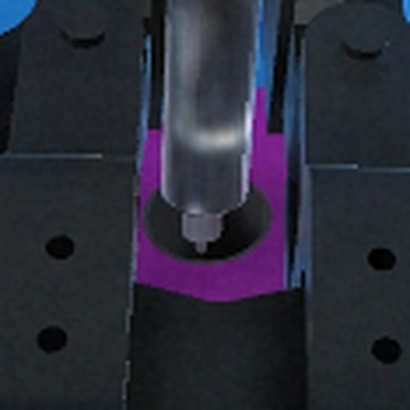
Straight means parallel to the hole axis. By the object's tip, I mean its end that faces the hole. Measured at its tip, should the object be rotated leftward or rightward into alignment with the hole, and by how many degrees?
Rightward, 4°

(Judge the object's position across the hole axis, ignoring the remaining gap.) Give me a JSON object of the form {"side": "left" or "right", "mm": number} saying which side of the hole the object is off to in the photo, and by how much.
{"side": "left", "mm": 1}

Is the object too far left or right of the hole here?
left

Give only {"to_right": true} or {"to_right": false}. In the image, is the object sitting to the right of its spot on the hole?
{"to_right": false}

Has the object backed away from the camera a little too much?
No

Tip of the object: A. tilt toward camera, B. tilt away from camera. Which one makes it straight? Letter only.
B
